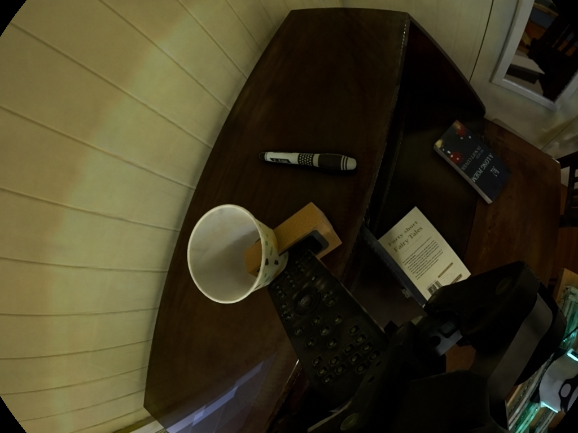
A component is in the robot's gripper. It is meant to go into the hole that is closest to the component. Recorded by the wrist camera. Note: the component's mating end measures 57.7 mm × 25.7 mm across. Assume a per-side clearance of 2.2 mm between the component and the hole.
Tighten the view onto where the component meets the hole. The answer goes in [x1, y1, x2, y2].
[140, 150, 400, 410]
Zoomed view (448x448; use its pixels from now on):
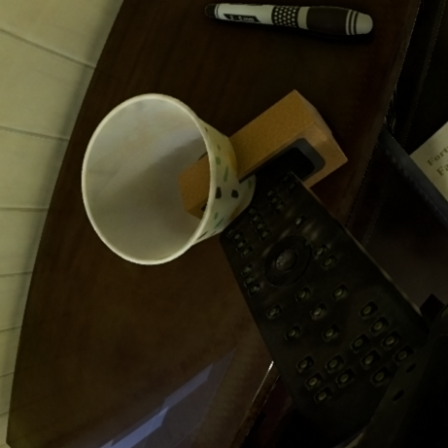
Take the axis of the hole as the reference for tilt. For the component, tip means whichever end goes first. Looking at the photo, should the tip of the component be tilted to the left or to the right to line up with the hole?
To the right.
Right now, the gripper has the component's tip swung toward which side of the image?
Left
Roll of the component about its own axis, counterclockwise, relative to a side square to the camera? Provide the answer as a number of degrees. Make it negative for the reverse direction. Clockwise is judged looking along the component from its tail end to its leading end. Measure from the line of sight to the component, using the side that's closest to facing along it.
15
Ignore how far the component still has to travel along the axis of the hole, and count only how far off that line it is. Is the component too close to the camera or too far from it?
Too far
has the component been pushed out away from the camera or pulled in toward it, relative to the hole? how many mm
pushed out away from the camera, 3.4 mm
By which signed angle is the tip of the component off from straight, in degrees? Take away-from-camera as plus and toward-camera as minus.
+18°
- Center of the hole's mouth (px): x=264, y=186
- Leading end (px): x=263, y=211
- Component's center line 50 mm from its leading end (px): x=297, y=264
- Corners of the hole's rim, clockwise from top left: x=210, y=204, x=295, y=145, x=318, y=168, x=238, y=221
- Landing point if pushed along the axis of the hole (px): x=256, y=193
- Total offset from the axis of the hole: 0.0072 m
